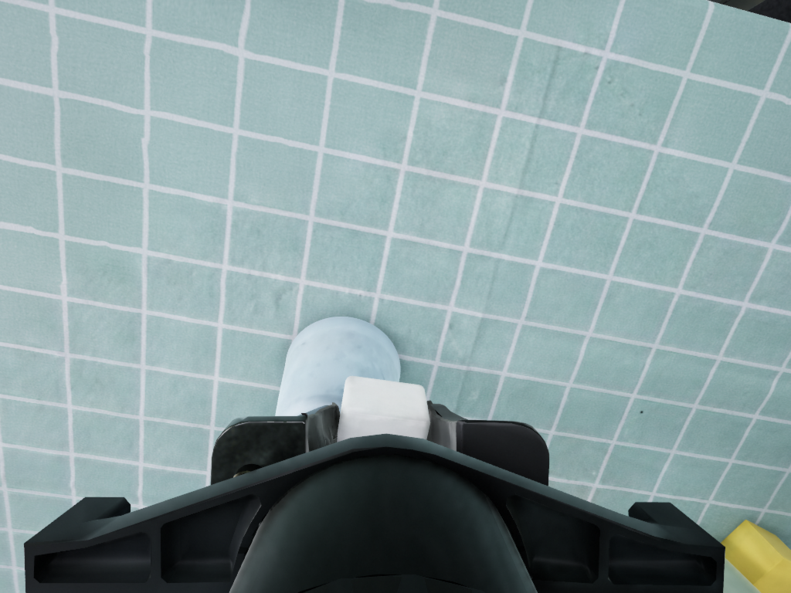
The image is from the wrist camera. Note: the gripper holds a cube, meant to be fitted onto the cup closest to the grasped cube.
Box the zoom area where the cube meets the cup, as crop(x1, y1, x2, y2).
crop(190, 140, 570, 520)
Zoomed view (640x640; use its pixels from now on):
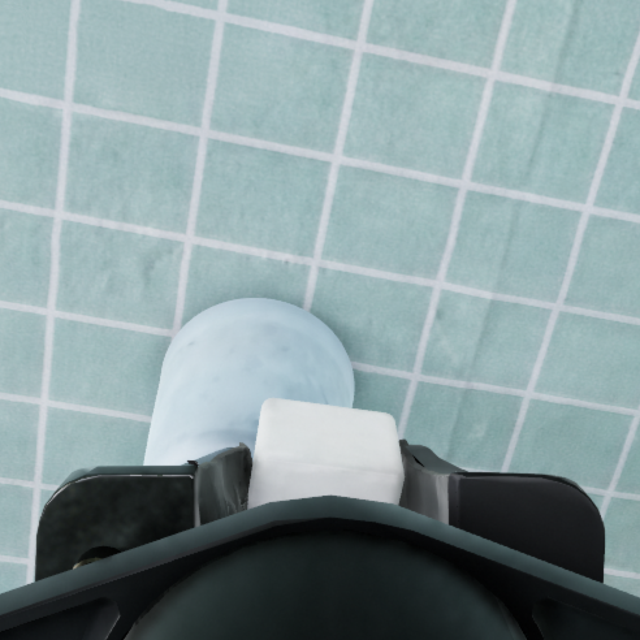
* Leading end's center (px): [319, 459]
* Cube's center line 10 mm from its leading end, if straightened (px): [319, 483]
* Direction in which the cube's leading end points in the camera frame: [-0.03, -0.33, 0.94]
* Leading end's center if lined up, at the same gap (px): [227, 561]
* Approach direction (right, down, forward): [-0.03, -0.32, 0.95]

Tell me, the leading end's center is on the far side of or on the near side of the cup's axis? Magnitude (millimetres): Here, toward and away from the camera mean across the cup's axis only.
Near side, 34.4 mm

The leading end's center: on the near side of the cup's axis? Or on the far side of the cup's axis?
Near side

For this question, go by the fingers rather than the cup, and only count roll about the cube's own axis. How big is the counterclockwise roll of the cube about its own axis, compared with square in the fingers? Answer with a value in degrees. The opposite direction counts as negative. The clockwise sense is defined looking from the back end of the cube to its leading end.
-8
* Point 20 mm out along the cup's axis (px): [224, 575]
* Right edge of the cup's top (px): [326, 532]
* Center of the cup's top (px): [233, 525]
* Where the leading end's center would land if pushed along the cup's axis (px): [320, 428]
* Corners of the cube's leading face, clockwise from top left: [264, 393], [394, 411], [370, 520], [247, 505]
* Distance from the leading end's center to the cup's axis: 40.5 mm
